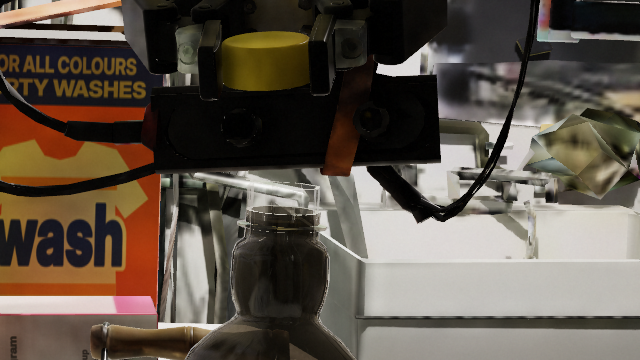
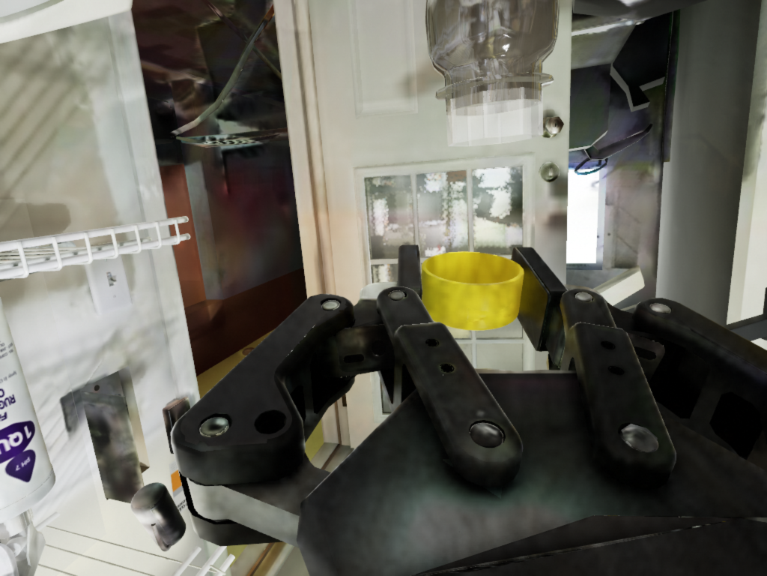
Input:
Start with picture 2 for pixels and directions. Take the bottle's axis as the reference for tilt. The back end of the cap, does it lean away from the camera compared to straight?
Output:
Yes

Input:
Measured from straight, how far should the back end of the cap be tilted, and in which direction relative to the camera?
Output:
9°, toward the camera

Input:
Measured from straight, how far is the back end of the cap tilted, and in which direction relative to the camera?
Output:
9°, away from the camera

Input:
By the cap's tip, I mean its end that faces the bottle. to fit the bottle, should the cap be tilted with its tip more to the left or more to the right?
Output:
left

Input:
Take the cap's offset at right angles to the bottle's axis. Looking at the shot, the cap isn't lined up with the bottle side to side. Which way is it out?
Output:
Left

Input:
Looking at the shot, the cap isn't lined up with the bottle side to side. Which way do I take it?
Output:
Right
